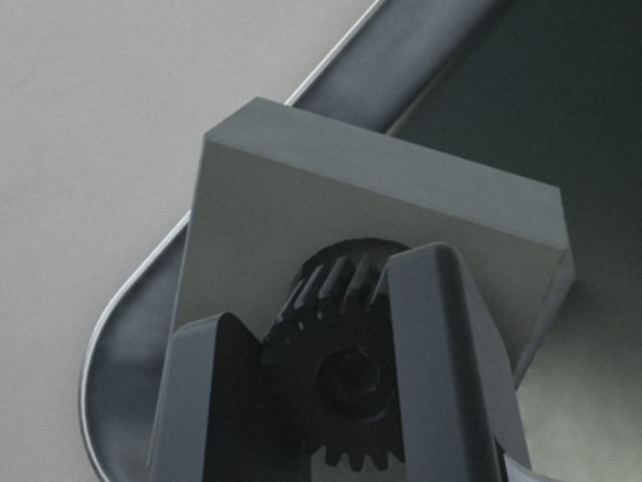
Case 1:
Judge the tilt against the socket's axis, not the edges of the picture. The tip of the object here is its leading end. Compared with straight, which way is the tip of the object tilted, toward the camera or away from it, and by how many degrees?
Away from the camera, 5°

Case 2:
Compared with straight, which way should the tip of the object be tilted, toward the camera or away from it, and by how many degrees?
Toward the camera, 5°

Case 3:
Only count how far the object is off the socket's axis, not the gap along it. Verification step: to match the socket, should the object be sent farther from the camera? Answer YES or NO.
YES

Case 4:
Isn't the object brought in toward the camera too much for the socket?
Yes
